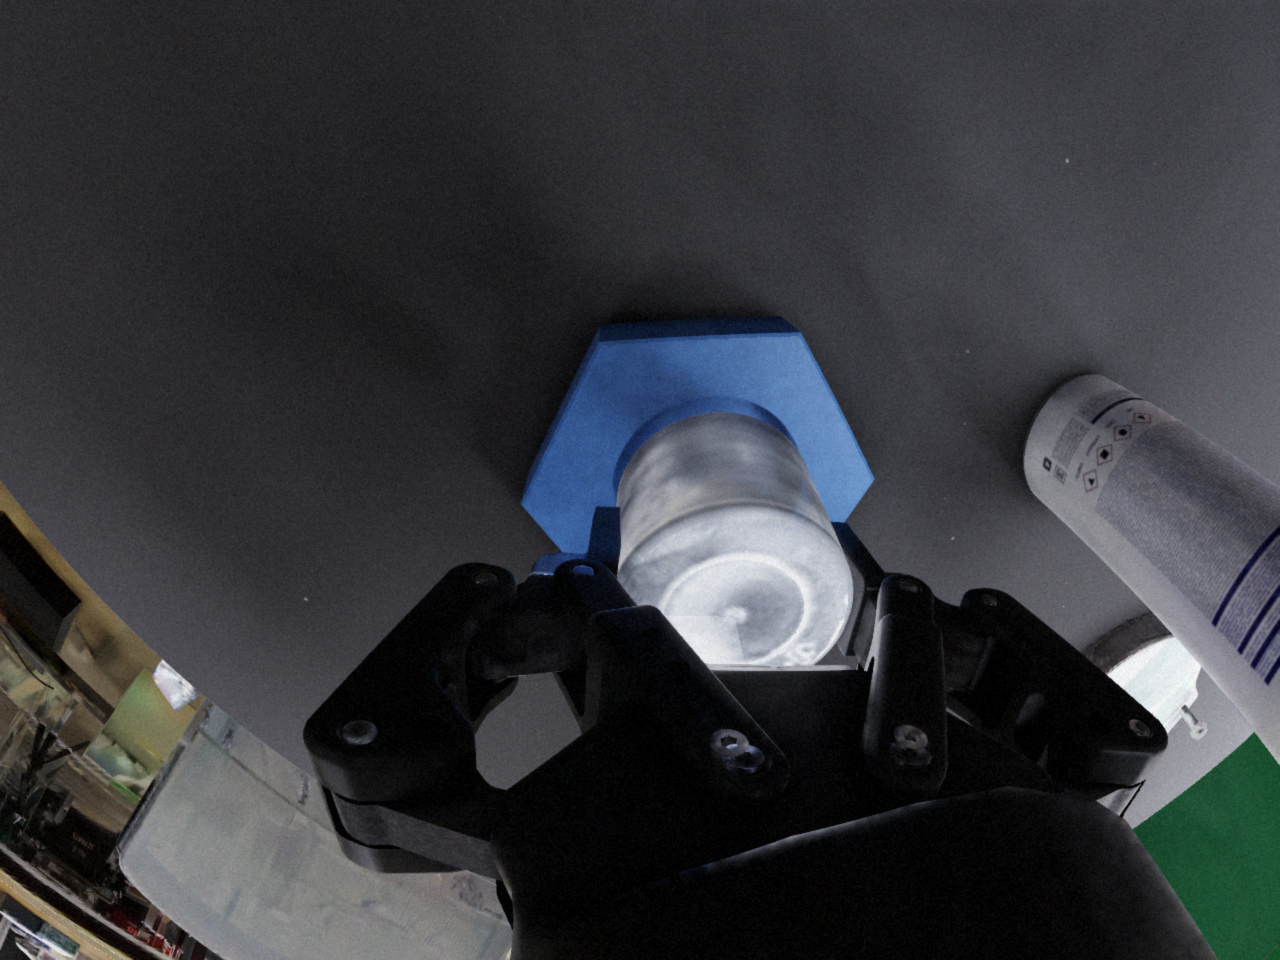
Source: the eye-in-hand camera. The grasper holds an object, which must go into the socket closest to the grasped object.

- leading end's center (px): (709, 508)
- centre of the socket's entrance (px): (703, 492)
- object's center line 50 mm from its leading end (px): (727, 621)
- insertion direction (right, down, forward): [-0.05, -0.46, 0.88]
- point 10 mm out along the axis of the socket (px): (708, 508)
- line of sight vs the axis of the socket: 30°
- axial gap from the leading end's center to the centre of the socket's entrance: 9.9 mm
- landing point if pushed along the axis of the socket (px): (705, 492)
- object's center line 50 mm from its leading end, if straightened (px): (739, 616)
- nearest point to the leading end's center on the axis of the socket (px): (708, 508)
